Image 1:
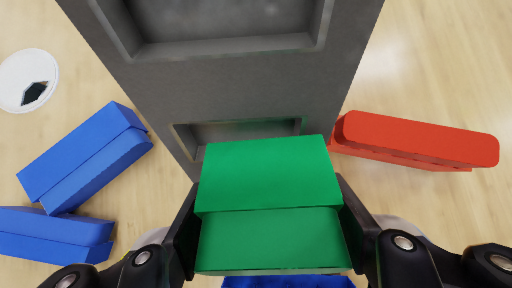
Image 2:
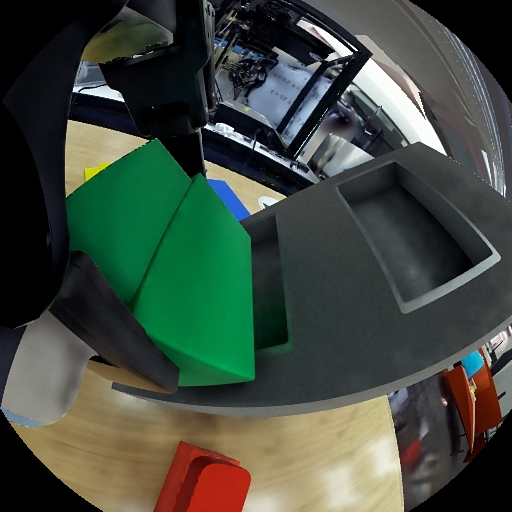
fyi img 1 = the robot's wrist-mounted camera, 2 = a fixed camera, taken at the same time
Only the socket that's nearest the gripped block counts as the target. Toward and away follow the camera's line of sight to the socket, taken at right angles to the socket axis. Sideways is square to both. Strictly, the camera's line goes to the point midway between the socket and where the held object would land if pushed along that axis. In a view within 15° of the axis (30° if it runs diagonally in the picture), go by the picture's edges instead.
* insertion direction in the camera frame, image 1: [-0.01, -0.79, 0.62]
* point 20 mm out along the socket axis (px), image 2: [212, 245]
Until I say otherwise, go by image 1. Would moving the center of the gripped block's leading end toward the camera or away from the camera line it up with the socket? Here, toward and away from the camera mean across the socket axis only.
toward
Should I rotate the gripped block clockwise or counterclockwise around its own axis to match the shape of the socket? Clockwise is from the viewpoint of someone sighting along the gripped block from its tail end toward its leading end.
clockwise
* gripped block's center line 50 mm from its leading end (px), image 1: [270, 249]
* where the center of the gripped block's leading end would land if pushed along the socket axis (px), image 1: [264, 149]
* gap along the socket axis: 0.004 m
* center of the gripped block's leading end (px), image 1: [265, 155]
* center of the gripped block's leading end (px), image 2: [218, 304]
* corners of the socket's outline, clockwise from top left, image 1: [171, 124], [302, 117], [294, 157], [194, 161]
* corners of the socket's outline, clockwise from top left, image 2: [220, 241], [275, 214], [288, 342], [199, 358]
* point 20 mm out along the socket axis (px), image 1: [239, 172]
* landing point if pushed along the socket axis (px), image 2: [224, 309]
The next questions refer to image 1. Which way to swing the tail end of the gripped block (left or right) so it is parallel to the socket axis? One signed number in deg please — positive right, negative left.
-0.1
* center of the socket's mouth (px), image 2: [242, 276]
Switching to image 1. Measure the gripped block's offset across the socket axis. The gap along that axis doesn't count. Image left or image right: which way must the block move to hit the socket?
Image left
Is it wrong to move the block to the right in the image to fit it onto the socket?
Yes
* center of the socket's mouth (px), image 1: [240, 142]
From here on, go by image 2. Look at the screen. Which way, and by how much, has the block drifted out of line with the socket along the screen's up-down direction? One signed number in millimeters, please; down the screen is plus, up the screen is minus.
+15 mm
